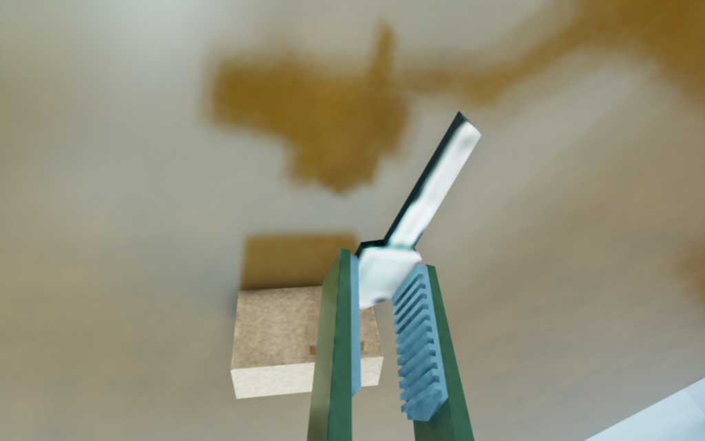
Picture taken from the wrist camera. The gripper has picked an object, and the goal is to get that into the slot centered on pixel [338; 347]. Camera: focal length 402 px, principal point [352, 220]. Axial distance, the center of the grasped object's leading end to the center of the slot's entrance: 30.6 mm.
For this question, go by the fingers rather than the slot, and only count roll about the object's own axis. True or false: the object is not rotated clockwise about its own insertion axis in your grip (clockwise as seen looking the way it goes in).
True
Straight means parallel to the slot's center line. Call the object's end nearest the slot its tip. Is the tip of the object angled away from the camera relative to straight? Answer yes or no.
yes
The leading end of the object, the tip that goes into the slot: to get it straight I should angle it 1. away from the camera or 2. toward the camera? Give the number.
2
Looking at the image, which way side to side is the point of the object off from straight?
Left
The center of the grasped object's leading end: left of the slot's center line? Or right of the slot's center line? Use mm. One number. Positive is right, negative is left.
6.8
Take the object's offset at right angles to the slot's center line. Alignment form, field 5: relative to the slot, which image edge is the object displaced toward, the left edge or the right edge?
Right edge
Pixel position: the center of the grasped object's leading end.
[358, 306]
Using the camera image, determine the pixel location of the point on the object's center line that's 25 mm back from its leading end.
[379, 270]
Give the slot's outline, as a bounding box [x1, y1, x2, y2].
[309, 341, 366, 355]
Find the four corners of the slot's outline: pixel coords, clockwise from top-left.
[309, 345], [364, 341], [366, 350], [310, 355]
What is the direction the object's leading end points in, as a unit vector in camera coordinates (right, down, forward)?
[-0.31, 0.68, 0.66]
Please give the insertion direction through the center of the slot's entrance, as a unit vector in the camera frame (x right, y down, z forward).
[-0.07, 0.78, 0.62]
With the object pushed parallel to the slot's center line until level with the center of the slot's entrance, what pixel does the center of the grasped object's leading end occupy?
[352, 349]
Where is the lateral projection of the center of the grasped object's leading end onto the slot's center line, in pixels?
[341, 304]
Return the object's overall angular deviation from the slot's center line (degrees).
15
